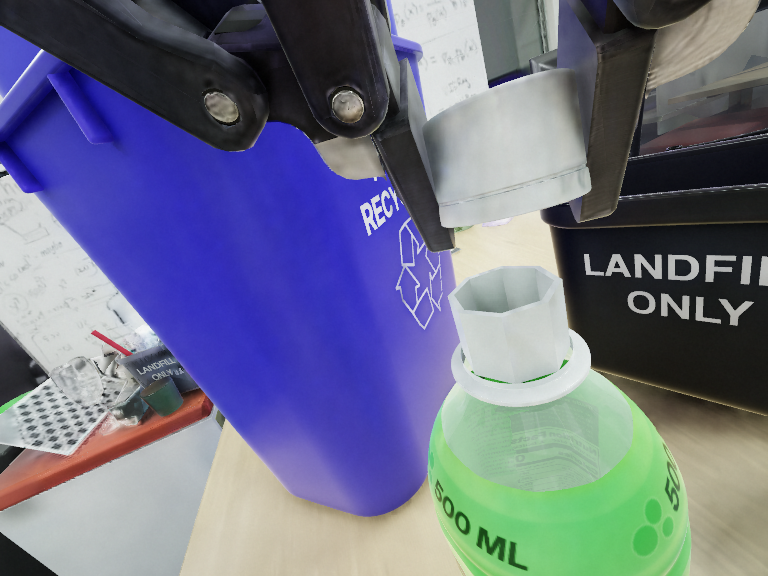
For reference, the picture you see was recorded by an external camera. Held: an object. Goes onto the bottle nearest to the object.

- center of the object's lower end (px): [510, 208]
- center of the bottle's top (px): [501, 288]
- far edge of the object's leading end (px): [507, 202]
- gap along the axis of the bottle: 0.0164 m
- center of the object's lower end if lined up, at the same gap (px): [486, 219]
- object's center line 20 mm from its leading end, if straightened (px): [492, 106]
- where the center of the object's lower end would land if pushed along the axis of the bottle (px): [522, 276]
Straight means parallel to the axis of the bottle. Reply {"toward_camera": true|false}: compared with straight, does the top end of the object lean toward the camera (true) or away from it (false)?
{"toward_camera": false}
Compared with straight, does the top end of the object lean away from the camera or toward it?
away
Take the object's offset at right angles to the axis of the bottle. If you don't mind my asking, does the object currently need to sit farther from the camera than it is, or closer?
closer
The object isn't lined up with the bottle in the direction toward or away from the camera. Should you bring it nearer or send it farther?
Nearer
